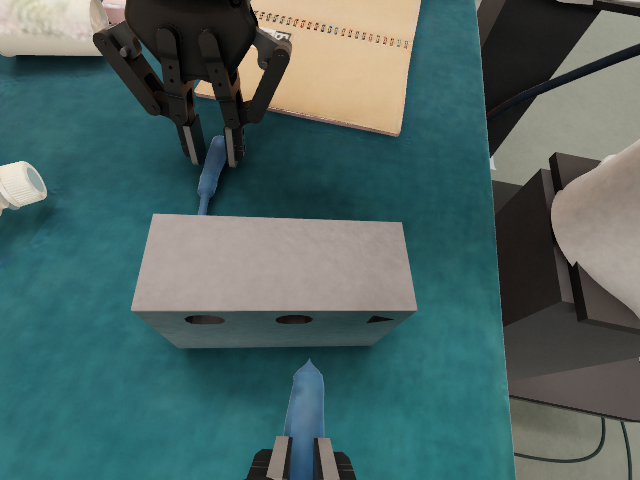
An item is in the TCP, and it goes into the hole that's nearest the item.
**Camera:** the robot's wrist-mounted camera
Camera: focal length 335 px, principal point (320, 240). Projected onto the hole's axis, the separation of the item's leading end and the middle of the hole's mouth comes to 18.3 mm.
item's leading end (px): (309, 357)
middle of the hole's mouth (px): (294, 319)
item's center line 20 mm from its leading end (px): (306, 402)
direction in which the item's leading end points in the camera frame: [0.06, -0.80, 0.60]
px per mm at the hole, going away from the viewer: 0.5
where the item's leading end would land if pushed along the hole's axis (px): (308, 319)
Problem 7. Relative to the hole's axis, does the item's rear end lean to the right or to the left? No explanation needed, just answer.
left
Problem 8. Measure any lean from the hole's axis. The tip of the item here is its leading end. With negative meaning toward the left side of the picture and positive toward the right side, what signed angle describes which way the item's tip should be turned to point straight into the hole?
-6°
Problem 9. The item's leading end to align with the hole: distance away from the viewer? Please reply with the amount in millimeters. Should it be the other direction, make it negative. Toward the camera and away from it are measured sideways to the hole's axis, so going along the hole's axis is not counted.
-0.5
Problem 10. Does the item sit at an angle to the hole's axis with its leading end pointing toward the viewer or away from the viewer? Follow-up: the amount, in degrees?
9 deg away
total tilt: 10 deg
